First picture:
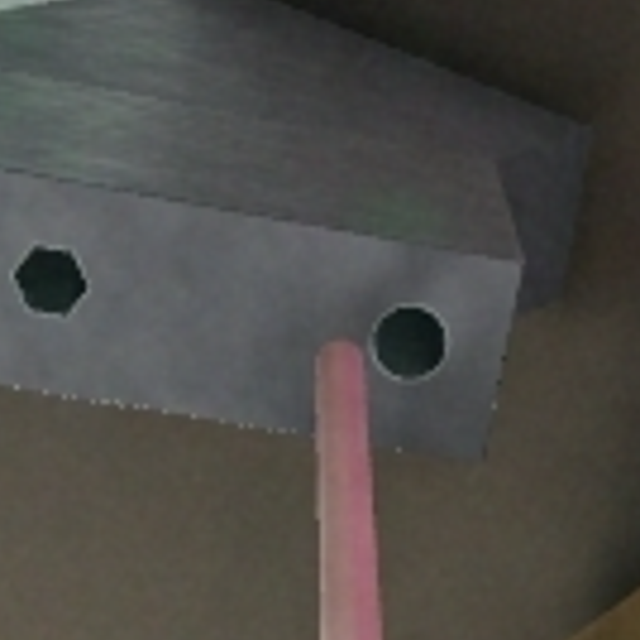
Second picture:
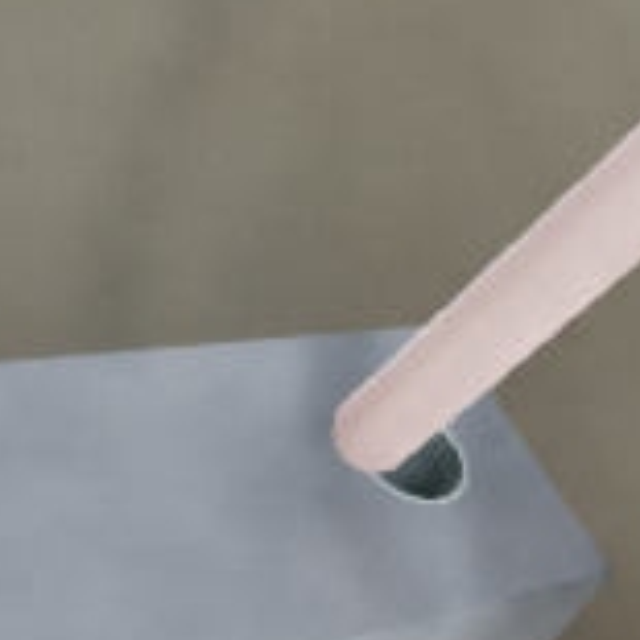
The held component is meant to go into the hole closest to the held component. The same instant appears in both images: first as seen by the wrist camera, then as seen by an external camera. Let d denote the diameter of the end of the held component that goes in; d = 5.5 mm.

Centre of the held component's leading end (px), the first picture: [339, 354]
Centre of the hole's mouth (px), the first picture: [410, 343]
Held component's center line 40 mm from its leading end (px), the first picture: [348, 557]
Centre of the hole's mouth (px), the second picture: [410, 452]
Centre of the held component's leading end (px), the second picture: [357, 446]
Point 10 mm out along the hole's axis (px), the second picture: [480, 356]
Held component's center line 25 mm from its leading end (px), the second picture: [605, 225]
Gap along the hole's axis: 3.8 mm
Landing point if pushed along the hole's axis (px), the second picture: [331, 483]
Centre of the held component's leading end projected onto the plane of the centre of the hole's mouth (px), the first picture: [339, 343]

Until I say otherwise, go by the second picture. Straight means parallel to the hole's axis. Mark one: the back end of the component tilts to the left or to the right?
right

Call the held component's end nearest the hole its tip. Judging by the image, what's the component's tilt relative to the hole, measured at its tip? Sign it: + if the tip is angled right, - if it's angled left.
-9.6°

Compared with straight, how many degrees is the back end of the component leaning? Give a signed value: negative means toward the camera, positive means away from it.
-4.1°

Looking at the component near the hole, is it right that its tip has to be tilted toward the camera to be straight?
Yes

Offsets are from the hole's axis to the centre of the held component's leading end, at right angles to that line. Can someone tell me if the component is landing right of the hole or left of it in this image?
It's landing left of it.

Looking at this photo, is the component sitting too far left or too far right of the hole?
It's sitting too far left.

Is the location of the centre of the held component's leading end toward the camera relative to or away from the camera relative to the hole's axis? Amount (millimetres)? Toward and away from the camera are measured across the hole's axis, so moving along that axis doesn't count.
Toward, 7.5 mm

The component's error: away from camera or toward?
Toward the camera.
